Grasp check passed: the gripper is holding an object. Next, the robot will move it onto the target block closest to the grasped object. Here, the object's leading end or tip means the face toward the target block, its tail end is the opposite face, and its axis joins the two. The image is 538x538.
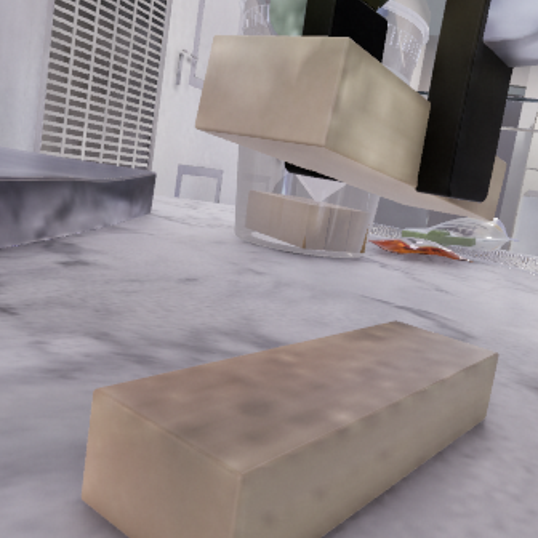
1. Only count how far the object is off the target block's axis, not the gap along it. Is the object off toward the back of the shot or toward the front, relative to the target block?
Toward the back
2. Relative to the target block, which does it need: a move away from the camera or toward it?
toward
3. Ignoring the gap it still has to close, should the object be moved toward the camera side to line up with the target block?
Yes
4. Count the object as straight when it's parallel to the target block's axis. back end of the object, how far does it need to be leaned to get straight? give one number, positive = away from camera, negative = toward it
-5°
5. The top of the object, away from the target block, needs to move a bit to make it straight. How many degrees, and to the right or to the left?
3° to the left
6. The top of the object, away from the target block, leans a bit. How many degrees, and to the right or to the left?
3° to the right
